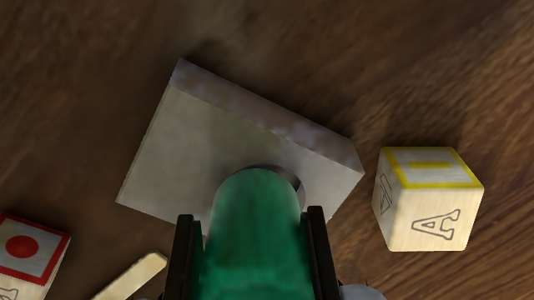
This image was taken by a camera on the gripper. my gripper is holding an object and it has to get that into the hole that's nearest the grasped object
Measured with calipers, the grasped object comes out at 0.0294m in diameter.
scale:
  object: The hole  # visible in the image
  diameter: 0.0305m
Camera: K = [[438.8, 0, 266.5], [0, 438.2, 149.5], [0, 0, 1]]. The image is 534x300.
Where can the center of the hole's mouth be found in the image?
(262, 199)
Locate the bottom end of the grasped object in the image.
(255, 206)
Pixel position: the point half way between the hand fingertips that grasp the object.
(256, 241)
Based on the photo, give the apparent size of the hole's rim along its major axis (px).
86
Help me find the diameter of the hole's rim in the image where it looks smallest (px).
68
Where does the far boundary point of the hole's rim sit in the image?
(263, 232)
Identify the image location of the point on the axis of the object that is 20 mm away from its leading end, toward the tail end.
(256, 238)
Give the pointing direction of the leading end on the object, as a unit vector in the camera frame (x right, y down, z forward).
[-0.03, -0.36, 0.93]
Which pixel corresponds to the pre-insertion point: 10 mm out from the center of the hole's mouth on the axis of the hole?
(263, 217)
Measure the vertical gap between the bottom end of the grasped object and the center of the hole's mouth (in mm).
6
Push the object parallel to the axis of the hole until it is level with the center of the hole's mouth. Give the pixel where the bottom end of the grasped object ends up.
(255, 196)
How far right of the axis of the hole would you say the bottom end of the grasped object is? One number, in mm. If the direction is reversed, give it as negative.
-3
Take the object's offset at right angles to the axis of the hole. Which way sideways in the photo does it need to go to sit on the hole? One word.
right
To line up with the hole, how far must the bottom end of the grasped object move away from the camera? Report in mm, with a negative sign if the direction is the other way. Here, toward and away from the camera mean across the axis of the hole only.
2
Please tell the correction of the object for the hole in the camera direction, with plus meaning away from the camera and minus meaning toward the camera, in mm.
+2 mm
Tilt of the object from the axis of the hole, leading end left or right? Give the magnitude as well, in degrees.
0 degrees
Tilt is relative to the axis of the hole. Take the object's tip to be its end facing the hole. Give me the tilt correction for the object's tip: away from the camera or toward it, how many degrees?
Toward the camera, 9°
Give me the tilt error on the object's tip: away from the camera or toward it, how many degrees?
Away from the camera, 9°
